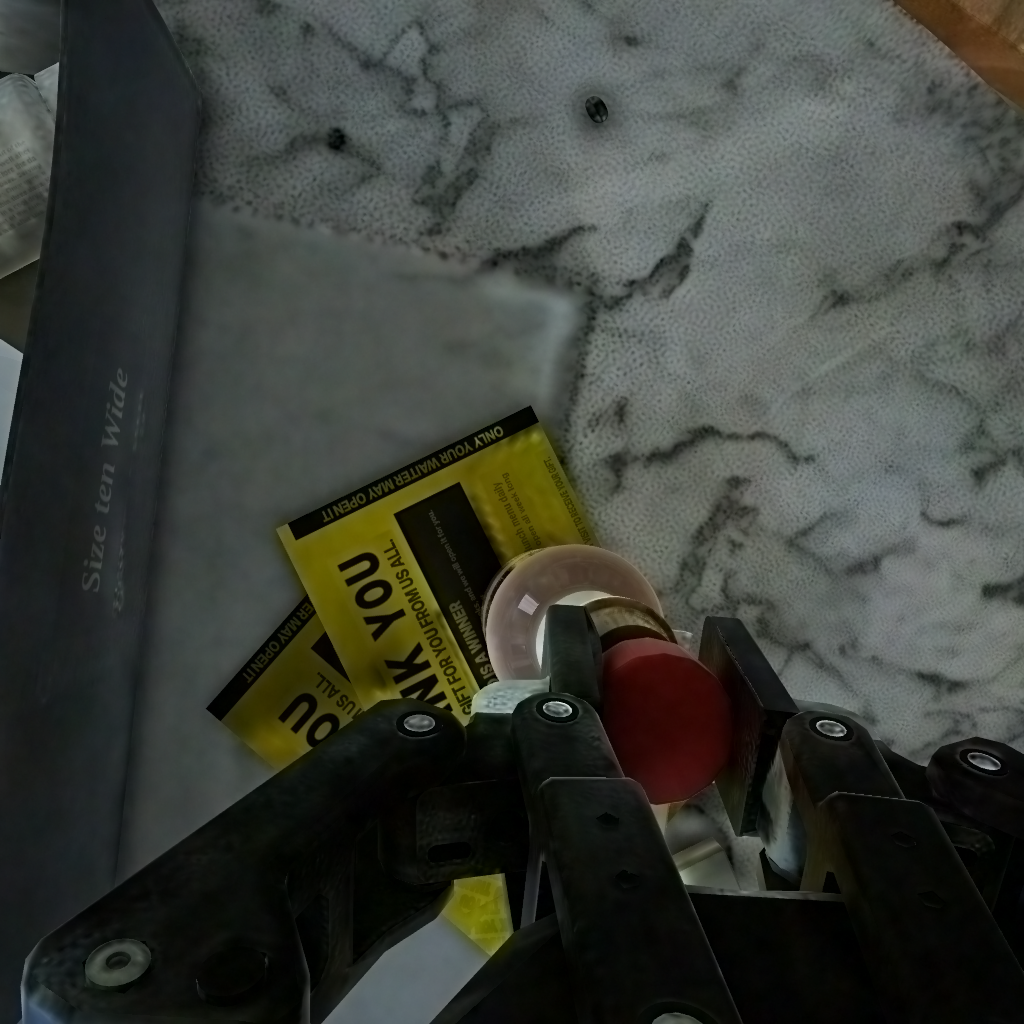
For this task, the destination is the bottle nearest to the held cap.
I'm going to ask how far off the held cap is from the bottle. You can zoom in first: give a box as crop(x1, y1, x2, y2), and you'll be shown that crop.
crop(500, 600, 750, 850)
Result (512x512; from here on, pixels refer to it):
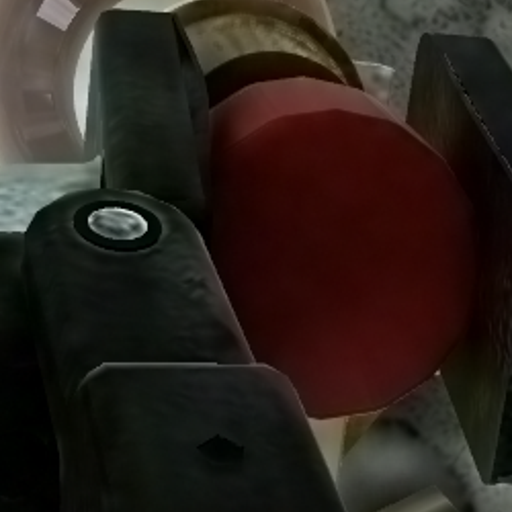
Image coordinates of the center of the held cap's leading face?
(295, 215)
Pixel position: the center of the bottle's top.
(271, 155)
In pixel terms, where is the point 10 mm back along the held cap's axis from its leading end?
(318, 250)
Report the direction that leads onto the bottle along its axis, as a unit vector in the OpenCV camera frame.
[-0.05, 0.05, 1.00]
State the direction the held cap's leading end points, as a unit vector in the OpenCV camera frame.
[-0.03, -0.06, 1.00]
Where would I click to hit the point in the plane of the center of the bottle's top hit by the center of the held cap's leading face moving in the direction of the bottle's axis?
(284, 206)
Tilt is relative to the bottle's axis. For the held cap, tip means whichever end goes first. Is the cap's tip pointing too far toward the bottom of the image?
No
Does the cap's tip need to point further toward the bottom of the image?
Yes
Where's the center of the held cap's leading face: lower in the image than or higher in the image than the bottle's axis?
Lower
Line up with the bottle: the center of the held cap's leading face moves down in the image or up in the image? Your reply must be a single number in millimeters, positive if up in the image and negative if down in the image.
4
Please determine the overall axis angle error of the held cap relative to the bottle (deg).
6.4 degrees
